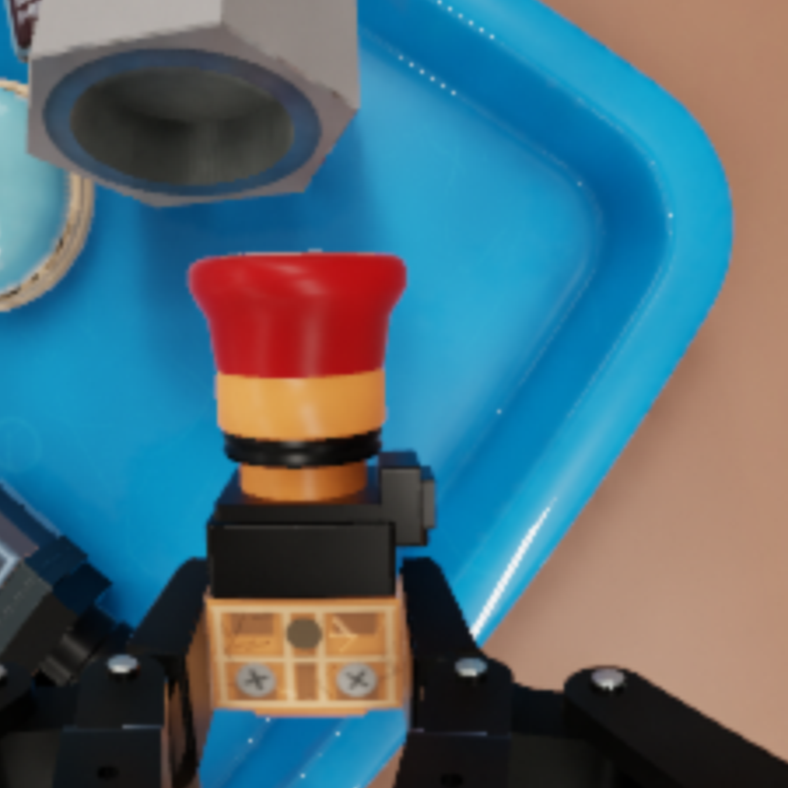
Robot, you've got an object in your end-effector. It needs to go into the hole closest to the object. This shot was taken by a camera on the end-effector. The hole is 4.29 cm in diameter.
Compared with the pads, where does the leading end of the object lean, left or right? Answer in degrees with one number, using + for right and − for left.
-1

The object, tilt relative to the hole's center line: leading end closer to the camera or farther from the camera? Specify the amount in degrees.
Closer, 22 deg

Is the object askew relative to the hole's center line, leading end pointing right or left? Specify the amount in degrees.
Left, 3 deg

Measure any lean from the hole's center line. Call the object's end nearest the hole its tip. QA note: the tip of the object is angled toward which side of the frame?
Left

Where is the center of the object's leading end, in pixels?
(297, 252)

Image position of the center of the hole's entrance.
(181, 132)

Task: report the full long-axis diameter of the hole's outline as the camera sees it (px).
225 px

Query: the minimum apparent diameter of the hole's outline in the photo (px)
118 px

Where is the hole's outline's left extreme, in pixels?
(70, 128)

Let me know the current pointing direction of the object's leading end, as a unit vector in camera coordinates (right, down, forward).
[-0.02, -1.00, 0.05]

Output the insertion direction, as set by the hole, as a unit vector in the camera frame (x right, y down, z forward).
[-0.03, -0.91, 0.42]

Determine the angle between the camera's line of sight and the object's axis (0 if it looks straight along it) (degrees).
89 deg

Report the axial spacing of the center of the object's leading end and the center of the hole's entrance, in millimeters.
25.0 mm

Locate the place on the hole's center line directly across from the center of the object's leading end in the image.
(172, 253)

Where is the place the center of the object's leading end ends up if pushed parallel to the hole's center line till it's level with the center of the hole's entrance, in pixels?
(297, 129)
